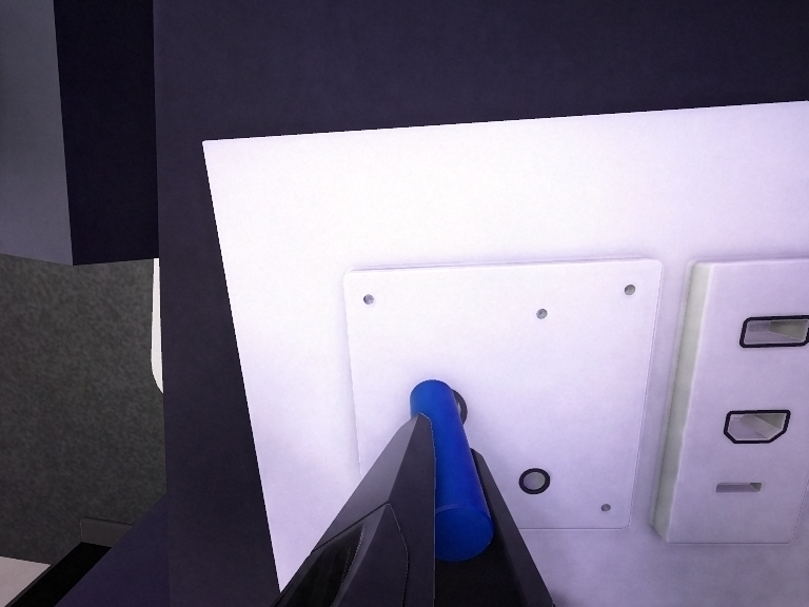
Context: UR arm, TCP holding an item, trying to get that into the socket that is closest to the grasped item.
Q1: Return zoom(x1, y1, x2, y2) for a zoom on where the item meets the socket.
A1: zoom(270, 320, 550, 600)
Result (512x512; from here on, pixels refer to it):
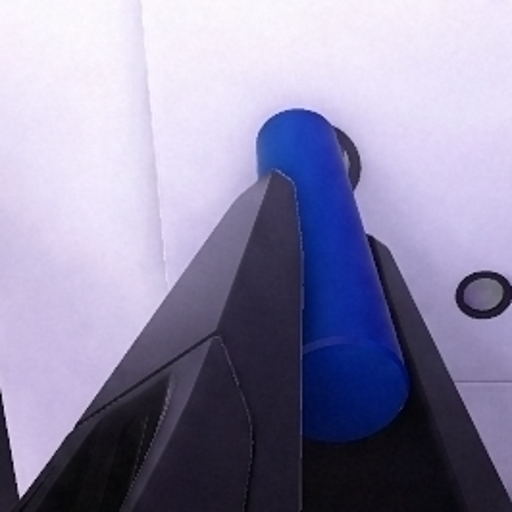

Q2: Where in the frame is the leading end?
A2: (296, 143)

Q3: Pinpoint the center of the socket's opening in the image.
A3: (308, 168)

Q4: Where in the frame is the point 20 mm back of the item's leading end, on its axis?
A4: (308, 214)

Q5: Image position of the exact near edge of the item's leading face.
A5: (292, 107)

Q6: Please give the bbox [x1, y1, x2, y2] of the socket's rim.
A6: [268, 131, 349, 204]

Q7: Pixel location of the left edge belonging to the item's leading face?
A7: (255, 148)

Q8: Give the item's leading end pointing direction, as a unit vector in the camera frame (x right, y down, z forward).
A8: [-0.02, -0.29, 0.96]

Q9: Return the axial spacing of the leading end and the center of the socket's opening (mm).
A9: 5

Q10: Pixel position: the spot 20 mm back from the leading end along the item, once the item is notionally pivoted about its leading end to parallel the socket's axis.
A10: (302, 206)

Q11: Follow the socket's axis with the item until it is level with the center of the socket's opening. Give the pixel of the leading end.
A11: (295, 130)

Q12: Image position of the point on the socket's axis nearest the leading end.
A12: (310, 182)

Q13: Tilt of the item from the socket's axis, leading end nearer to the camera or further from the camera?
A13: Nearer

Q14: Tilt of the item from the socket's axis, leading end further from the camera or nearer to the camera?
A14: Nearer

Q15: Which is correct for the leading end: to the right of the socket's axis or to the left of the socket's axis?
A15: Left

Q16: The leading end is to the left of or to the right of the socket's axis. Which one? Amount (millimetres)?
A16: 2 mm left

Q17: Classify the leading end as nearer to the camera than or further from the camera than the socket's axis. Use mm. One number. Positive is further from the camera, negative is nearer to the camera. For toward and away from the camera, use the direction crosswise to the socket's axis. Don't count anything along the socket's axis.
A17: -9

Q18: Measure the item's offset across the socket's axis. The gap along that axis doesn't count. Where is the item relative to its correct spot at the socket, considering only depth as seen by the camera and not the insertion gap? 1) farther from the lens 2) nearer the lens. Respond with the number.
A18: 2
